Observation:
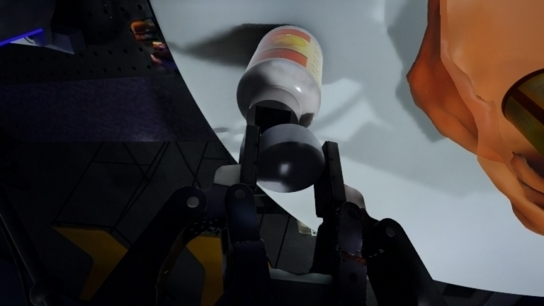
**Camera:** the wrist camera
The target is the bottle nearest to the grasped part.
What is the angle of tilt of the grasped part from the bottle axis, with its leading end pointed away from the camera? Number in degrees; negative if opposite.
2

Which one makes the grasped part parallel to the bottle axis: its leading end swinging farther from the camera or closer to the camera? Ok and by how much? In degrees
closer, 2°

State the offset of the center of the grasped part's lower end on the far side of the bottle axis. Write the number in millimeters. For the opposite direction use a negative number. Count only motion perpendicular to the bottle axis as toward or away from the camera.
5.5

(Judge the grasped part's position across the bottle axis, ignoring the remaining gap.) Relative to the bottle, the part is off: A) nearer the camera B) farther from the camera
B

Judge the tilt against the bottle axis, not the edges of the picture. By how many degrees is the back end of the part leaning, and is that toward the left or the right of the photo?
12°, toward the right.

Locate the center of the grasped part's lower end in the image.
[286, 149]

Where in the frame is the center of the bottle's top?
[272, 122]

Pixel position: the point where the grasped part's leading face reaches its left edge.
[254, 146]

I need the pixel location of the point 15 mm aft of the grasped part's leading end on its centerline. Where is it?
[288, 167]

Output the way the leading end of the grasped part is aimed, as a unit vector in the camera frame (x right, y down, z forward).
[-0.05, -0.67, 0.74]

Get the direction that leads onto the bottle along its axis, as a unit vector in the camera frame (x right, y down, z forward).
[0.16, -0.67, 0.73]

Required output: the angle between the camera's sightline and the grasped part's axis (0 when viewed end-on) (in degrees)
42°

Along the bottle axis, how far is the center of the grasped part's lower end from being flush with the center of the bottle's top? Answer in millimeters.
14.2 mm

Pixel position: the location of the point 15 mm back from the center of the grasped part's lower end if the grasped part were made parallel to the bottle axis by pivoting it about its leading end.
[282, 167]

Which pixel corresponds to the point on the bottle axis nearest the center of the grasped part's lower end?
[268, 137]

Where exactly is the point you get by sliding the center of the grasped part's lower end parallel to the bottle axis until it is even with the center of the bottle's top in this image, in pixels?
[288, 134]
